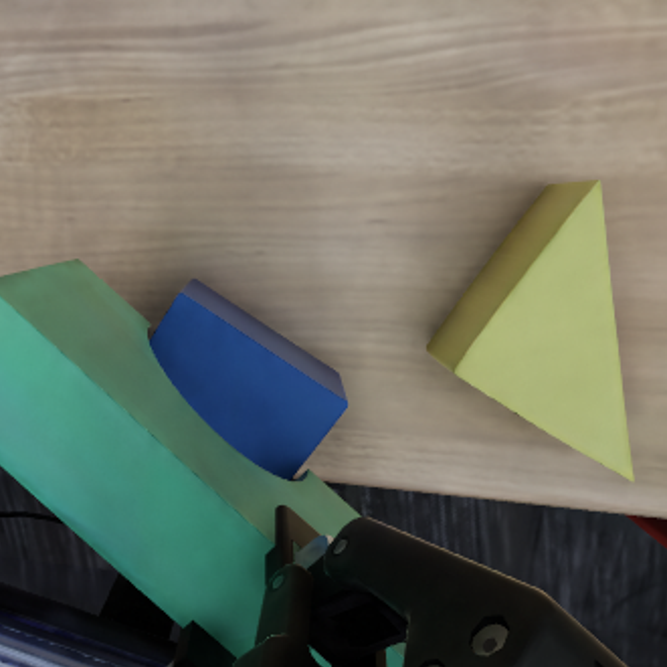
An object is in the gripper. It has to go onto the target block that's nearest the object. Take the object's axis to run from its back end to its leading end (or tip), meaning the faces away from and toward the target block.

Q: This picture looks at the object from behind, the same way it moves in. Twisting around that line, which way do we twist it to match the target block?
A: Counterclockwise.
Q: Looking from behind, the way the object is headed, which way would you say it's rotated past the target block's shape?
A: Clockwise.
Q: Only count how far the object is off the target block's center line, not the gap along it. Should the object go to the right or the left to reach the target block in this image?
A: The right
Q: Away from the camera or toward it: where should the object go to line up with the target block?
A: Toward it
